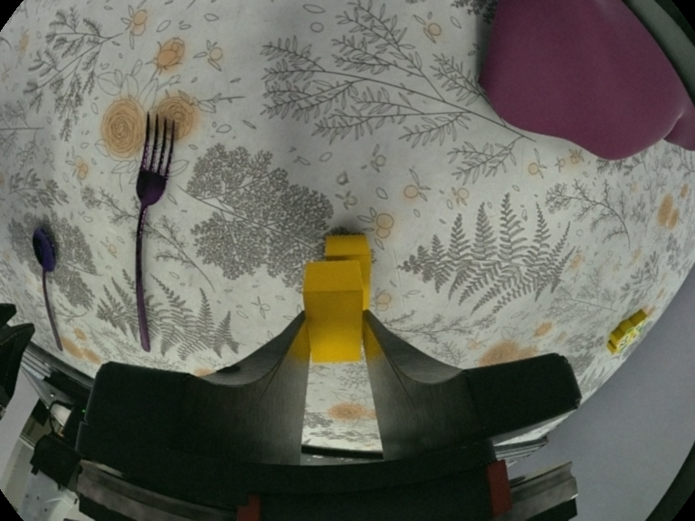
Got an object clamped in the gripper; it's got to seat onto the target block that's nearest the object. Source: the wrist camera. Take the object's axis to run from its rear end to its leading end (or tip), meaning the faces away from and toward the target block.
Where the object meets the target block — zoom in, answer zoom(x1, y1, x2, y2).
zoom(240, 200, 370, 330)
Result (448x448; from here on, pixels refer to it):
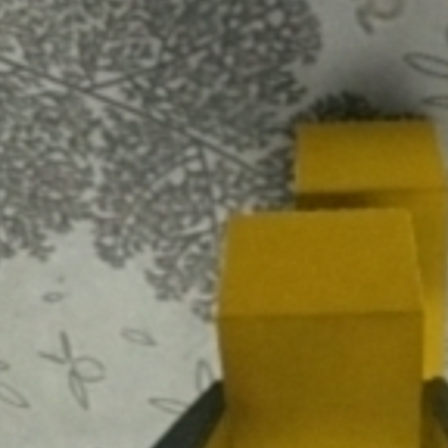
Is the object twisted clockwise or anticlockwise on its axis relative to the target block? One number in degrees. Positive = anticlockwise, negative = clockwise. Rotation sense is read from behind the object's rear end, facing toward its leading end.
0
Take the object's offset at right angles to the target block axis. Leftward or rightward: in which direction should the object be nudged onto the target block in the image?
Rightward
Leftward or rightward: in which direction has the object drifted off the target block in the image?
Leftward
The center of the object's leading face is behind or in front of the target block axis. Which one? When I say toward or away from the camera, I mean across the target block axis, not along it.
In front
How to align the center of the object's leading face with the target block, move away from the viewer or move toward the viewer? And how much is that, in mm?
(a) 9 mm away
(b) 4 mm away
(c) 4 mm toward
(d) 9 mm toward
b
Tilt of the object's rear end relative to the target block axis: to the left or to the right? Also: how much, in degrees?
0°
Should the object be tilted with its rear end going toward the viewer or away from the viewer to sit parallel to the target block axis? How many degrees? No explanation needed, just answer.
1° toward
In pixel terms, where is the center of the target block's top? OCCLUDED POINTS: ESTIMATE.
x=375, y=316
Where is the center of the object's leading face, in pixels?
x=324, y=341
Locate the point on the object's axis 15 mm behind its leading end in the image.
x=325, y=407
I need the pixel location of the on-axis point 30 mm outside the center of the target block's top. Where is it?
x=386, y=439
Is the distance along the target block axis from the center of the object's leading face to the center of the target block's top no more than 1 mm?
No
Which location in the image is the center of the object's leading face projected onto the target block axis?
x=378, y=358
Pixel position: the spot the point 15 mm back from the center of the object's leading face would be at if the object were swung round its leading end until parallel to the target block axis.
x=325, y=405
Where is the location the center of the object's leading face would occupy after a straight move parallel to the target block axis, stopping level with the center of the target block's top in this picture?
x=323, y=300
